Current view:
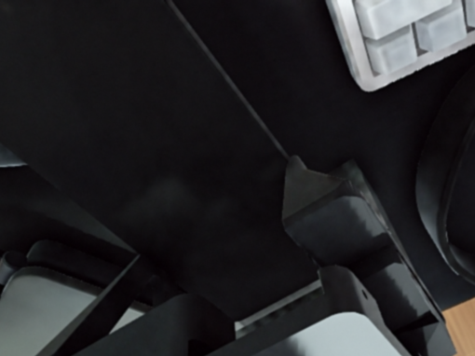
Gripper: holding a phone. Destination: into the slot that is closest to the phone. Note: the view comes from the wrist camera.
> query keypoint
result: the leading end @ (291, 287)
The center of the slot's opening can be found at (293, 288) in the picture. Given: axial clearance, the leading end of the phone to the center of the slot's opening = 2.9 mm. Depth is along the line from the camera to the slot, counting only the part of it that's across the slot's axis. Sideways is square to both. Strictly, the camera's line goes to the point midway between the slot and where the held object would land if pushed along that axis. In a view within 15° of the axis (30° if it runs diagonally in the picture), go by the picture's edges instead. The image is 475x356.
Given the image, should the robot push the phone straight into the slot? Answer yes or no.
Yes. It's lined up and straight, so push it straight in.
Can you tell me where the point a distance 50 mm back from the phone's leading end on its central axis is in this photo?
(230, 226)
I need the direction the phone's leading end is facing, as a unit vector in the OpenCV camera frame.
[0.53, 0.62, 0.58]
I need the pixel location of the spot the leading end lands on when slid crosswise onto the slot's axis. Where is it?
(290, 285)
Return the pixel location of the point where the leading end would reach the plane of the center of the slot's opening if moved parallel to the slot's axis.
(294, 290)
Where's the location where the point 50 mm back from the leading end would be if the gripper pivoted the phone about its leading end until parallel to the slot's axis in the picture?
(231, 226)
